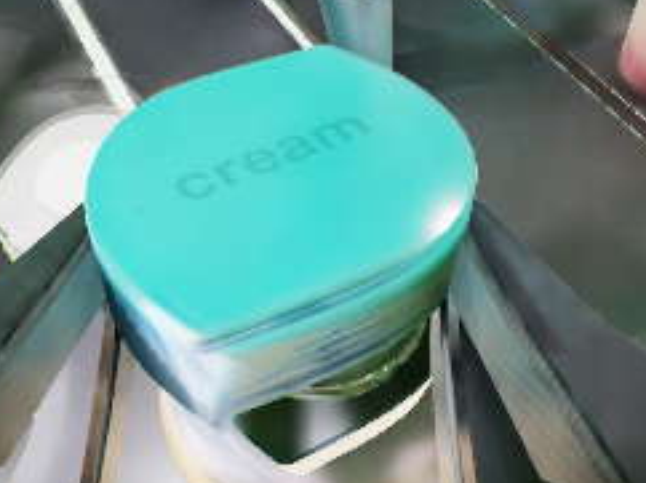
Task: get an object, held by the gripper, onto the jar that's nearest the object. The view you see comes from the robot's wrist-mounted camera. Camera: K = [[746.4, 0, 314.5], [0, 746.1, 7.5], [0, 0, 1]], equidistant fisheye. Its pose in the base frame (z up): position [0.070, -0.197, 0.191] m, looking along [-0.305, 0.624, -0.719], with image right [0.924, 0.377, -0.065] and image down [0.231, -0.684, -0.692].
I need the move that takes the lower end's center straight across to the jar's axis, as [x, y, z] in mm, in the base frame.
[2.2, 4.4, 0.0]
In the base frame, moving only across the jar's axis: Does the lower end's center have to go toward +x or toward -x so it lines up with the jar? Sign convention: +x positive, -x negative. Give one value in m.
+0.0022
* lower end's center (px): [281, 240]
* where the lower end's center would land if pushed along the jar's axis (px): [297, 304]
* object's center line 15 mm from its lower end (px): [280, 154]
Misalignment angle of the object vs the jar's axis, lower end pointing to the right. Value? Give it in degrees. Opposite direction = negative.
-7
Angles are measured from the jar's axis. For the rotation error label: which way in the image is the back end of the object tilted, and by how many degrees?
Right, 7°
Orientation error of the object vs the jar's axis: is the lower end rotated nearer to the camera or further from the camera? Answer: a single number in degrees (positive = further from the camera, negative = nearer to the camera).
-18
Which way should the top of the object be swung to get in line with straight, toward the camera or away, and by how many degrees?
Toward the camera, 18°
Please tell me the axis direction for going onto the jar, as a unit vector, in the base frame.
[0.00, 0.00, -1.00]
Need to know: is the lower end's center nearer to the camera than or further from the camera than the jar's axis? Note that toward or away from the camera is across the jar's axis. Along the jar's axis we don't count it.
nearer
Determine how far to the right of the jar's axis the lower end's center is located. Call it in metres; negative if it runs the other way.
-0.0042
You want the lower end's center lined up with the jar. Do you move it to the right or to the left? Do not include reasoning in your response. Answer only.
right
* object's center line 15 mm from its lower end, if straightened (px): [269, 185]
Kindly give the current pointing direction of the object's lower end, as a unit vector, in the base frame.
[0.06, -0.33, -0.94]
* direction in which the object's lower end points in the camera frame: [-0.01, 0.89, 0.45]
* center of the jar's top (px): [319, 286]
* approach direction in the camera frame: [0.06, 0.69, 0.72]
